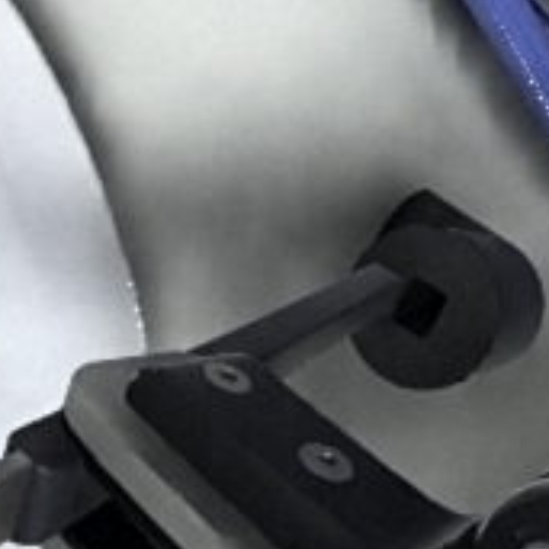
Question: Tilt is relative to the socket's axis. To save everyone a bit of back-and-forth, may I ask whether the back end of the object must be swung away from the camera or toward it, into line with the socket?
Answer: Away
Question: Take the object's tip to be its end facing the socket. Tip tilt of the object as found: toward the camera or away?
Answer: As found, the tip is tilted 3.4° away from the camera.
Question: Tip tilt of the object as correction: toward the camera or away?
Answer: As correction, the tip should be tilted 3.4° toward the camera.
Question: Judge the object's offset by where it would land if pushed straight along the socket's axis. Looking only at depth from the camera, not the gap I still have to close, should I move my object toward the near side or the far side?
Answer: Toward the near side.
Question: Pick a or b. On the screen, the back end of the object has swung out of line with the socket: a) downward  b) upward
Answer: a
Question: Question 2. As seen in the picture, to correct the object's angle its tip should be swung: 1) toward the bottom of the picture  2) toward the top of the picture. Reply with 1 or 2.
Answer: 1
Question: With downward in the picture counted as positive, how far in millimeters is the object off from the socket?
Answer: -5.1 mm
